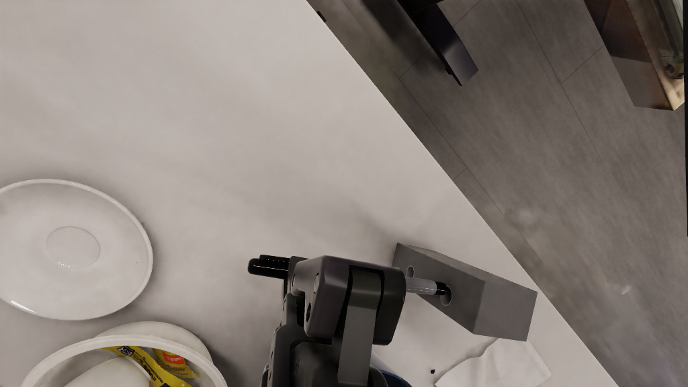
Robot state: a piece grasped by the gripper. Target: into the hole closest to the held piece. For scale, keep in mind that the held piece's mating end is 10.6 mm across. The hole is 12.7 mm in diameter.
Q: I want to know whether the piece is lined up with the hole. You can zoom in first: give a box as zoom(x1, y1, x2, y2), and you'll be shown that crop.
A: zoom(400, 240, 500, 340)
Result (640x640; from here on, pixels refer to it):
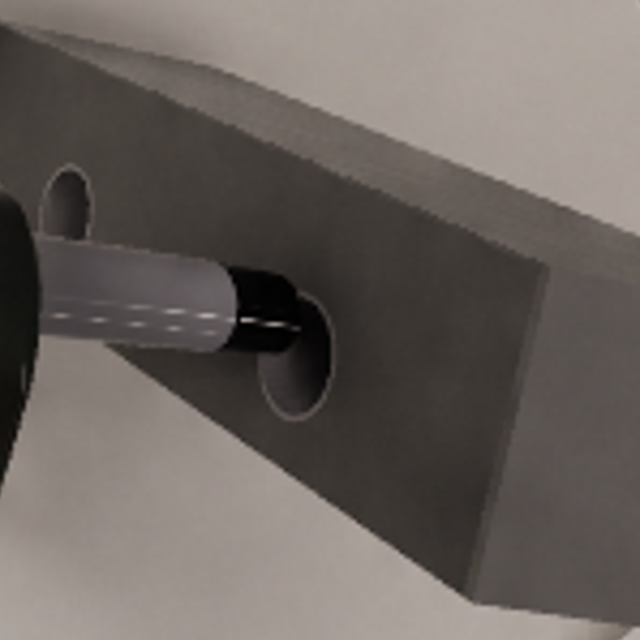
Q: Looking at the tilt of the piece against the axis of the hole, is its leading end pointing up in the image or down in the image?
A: Up
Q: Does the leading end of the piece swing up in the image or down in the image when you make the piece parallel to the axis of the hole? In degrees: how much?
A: Down, 2.9°
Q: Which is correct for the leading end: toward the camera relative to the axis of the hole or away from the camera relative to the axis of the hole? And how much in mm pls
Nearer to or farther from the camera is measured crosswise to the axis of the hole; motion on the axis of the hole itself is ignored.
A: Away, 1.9 mm
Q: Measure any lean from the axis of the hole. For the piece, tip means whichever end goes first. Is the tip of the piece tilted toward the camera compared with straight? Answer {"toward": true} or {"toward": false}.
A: {"toward": false}
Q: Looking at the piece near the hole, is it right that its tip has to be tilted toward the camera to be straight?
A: Yes
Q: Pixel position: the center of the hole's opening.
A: [296, 355]
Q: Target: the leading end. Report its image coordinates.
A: [279, 314]
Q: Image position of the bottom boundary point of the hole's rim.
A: [290, 414]
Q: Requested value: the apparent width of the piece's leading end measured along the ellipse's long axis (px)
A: 82 px
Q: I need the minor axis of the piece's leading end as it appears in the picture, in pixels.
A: 51 px
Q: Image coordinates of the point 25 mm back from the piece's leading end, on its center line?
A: [90, 291]
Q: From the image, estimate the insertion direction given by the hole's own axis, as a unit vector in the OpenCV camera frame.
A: [0.93, 0.24, 0.28]
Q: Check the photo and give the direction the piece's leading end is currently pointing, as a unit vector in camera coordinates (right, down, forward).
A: [0.92, 0.20, 0.34]
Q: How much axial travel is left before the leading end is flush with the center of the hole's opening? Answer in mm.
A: 1.4 mm
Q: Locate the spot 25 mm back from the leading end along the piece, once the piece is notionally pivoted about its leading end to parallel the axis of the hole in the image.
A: [85, 278]
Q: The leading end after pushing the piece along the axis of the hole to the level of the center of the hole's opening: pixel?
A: [289, 316]
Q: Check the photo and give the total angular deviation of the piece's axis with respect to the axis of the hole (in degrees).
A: 4.2°
